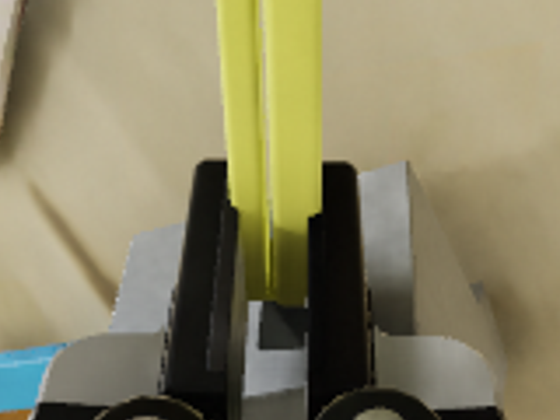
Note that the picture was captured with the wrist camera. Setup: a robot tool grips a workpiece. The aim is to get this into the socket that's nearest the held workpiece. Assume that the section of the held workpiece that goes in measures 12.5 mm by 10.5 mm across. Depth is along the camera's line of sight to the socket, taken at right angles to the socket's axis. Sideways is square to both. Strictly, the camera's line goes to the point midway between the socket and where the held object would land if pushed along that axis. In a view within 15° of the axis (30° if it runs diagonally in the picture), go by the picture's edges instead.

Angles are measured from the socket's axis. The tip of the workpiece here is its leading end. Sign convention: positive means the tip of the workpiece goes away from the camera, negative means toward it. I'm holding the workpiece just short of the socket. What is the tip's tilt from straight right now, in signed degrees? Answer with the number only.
10
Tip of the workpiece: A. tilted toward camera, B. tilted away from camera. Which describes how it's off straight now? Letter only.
B
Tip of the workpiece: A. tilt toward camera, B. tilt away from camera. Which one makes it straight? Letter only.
A
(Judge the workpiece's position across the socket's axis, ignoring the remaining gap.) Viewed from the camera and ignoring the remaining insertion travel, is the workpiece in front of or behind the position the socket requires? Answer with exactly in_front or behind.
in_front
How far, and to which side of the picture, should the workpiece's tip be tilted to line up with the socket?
21° to the right
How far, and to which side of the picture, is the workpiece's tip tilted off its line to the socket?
21° to the left
